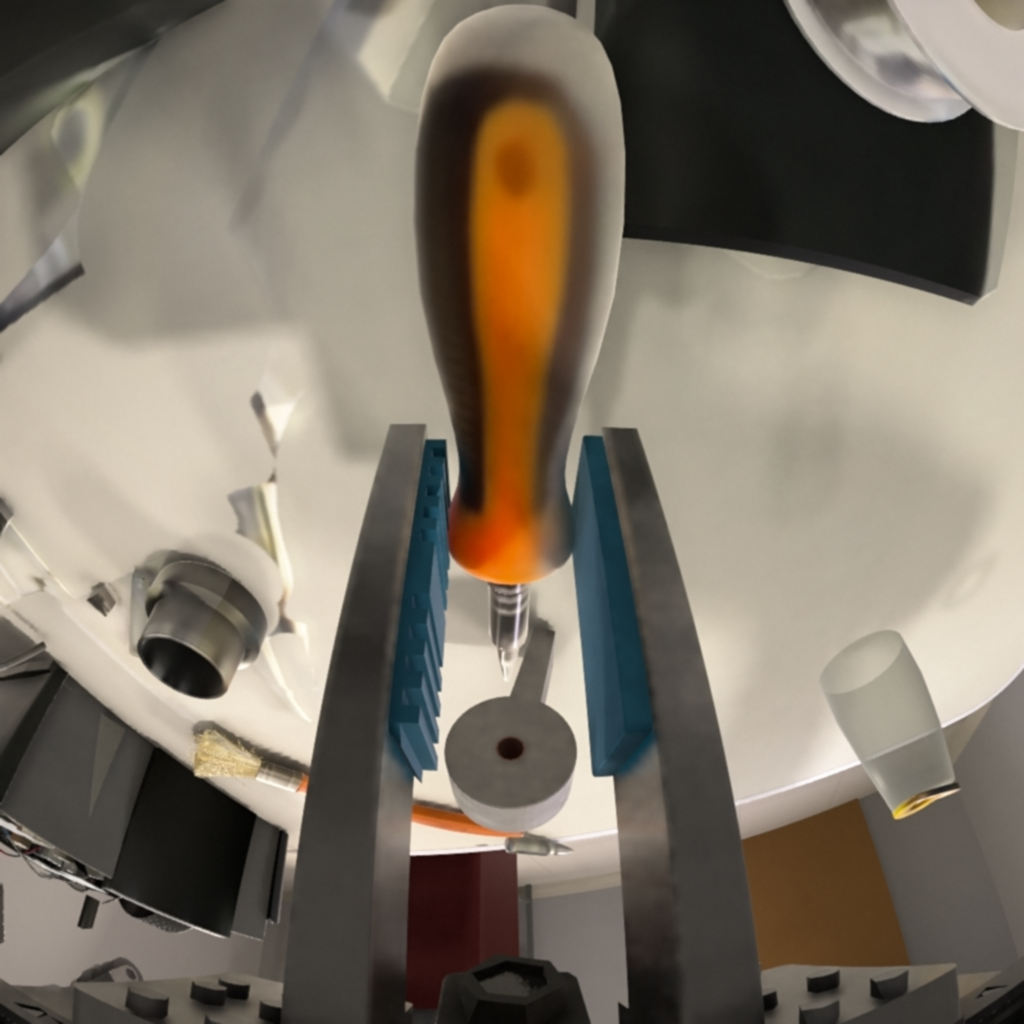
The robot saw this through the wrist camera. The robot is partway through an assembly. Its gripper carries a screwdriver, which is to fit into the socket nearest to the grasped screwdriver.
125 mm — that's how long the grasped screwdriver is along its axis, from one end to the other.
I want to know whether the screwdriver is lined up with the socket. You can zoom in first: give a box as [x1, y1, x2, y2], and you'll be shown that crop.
[390, 620, 600, 830]
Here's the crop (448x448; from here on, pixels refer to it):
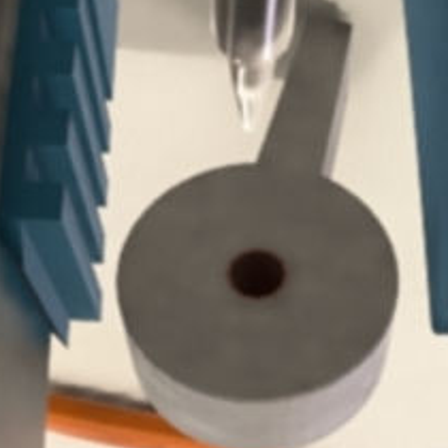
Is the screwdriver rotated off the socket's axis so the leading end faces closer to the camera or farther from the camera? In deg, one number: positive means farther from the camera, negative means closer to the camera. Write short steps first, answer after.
If it were straight, the screwdriver would be seen about 36° from end-on
It's seen about 32° from end-on
Its back end leans 36 - 32 = 4° closer to the camera, so its leading end points farther from the camera
Final answer: 4
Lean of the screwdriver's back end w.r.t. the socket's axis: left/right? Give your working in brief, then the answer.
Leading end at [250, 125]
20 mm back along its center line: [252, 15]
If it were straight, that would be at [247, 5]
The difference has a component of 5.4 px right
At about 10.22 px/mm, that's 5.4 / 10.22 = 0.5 mm
Its back end leans asin(0.5 / 20) = 1° that way, so its leading end points left
Final answer: Right
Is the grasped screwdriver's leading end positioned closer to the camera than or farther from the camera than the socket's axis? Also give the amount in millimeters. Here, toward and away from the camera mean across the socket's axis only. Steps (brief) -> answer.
Leading end at [250, 125], socket at [257, 274]
Gap along the axis ≈ 35.0 mm
Pushed straight in, it lands at [254, 274]
Its miss has a component of 0.6 px closer to the camera
Scale that way ≈ 6.32 px/mm
Offset = 0.6 / 6.32 = 0.1 mm
Final answer: Closer, 0.1 mm
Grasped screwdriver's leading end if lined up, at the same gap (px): [253, 124]
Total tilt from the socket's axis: 4°
